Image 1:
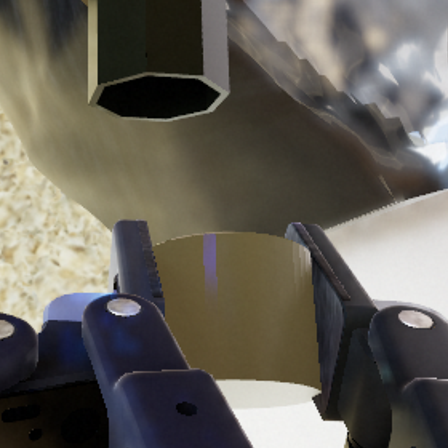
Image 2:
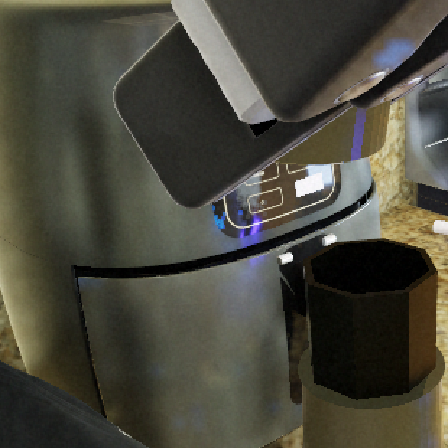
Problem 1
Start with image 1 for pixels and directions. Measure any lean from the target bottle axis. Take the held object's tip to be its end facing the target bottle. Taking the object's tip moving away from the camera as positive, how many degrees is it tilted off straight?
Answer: 8.8°

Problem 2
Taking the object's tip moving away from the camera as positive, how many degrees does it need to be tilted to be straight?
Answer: -8.8°

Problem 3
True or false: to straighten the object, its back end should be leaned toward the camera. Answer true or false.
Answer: false

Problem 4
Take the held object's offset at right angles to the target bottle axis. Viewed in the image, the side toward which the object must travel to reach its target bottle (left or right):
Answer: Left

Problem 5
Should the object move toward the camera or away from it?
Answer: toward

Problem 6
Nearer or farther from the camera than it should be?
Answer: farther
